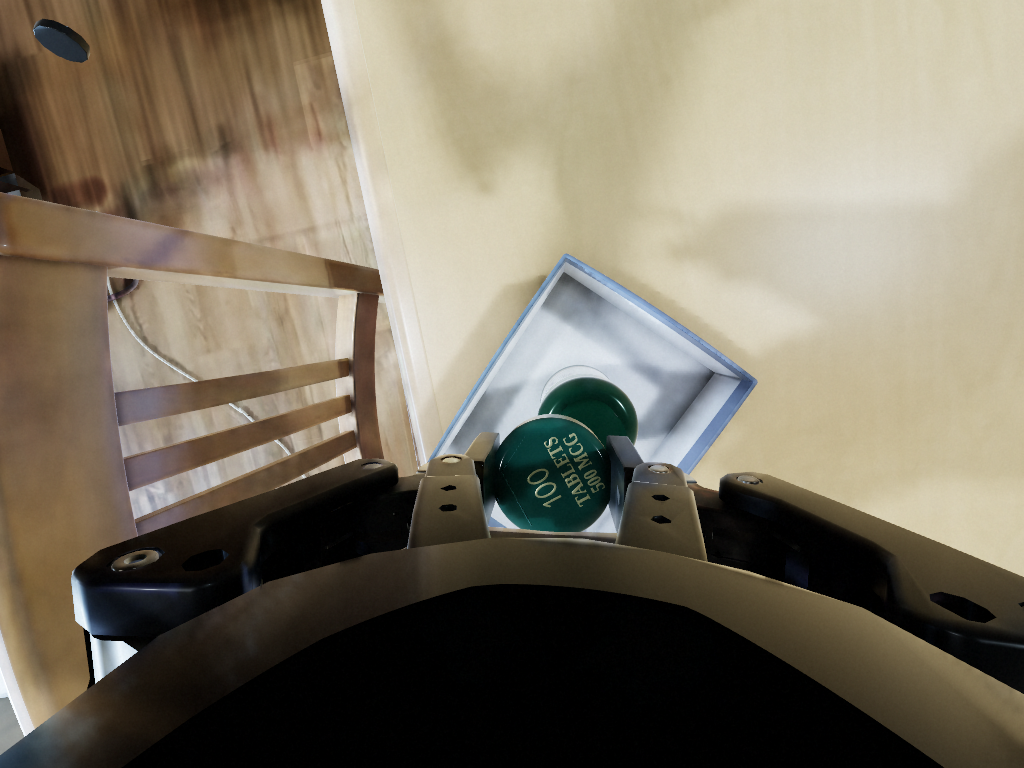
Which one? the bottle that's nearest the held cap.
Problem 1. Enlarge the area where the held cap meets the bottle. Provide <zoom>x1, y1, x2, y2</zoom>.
<zoom>470, 330, 690, 550</zoom>
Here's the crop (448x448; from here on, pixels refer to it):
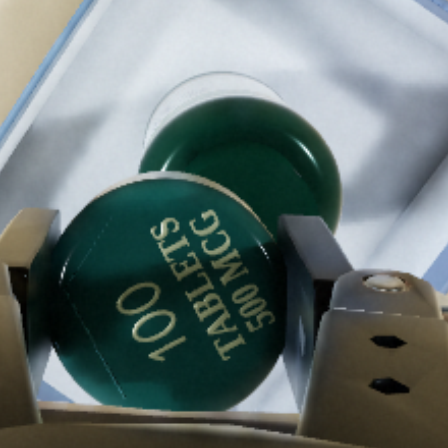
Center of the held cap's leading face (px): [166, 280]
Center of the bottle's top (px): [246, 225]
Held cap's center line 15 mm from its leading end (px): [165, 300]
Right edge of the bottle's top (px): [320, 227]
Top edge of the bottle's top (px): [248, 154]
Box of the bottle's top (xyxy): [174, 155, 319, 294]
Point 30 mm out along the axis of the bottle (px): [261, 267]
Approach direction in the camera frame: [0.10, -0.12, 0.99]
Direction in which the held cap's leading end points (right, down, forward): [0.10, -0.02, 0.99]
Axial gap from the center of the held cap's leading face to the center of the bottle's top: 34.7 mm
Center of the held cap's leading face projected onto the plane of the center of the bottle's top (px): [167, 230]

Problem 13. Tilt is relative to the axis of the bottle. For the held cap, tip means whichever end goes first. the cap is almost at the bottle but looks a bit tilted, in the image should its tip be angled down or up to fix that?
its tip should be angled up.

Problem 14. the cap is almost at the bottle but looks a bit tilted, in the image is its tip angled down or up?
its tip is angled down.

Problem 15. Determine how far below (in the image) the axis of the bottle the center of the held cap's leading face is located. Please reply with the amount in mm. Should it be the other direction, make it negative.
+1.5

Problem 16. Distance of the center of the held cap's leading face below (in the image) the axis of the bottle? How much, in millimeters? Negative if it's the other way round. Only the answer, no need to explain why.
+1.5
